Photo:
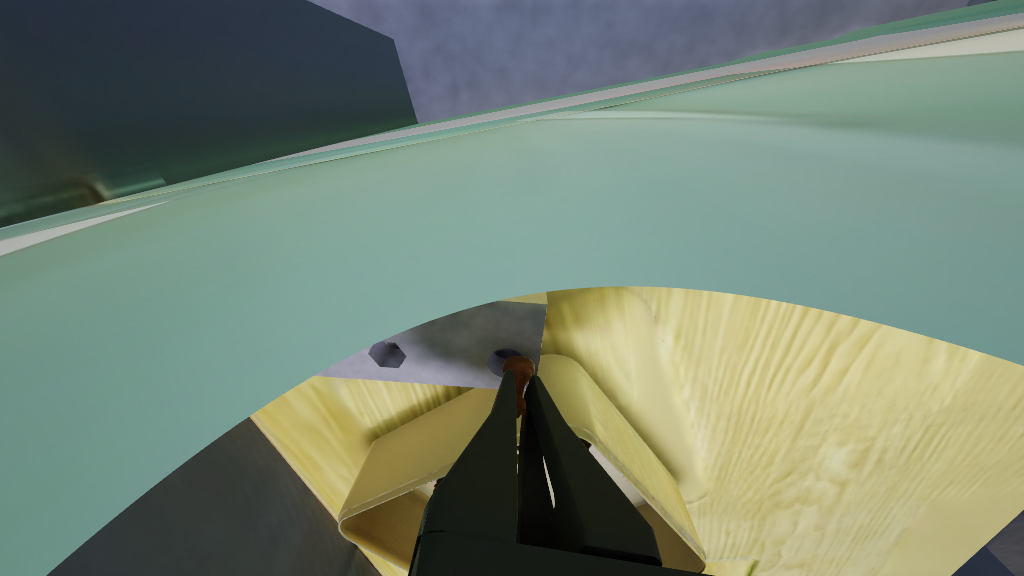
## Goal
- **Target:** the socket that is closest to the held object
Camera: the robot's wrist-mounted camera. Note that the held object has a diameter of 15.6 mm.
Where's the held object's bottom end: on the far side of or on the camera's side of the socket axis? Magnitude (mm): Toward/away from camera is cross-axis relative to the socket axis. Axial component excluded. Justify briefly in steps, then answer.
Leading end at x=518, y=365, socket at x=506, y=363
Gap along the axis ≈ 5.0 mm
Pushed straight in, it lands at x=519, y=358
Its miss has a component of 6.1 px towards the camera
Scale that way ≈ 1.5 px/mm
Offset = 6.1 / 1.5 = 4.1 mm
Answer: Camera's side, 4.1 mm
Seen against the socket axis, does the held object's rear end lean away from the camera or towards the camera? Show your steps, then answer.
Leading end at x=518, y=365
10 mm back along its center line: x=517, y=383
If it were straight, that would be at x=518, y=380
The difference has a component of 3.3 px away from the camera
At about 1.57 px/mm, that's 3.3 / 1.57 = 2.1 mm
Its rear end leans asin(2.1 / 10) = 12° that way, so its leading end points towards the camera
Answer: Away
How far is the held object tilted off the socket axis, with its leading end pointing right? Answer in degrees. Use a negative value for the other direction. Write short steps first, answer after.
Leading end at x=518, y=365
10 mm back along its center line: x=517, y=383
If it were straight, that would be at x=518, y=380
The difference has a component of 1.0 px left
At about 2.17 px/mm, that's 1.0 / 2.17 = 0.5 mm
Its rear end leans asin(0.5 / 10) = 3° that way, so its leading end points right
Answer: 3
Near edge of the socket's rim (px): x=507, y=348
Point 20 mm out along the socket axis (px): x=504, y=394
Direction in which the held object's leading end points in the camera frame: [0.09, -0.67, 0.74]
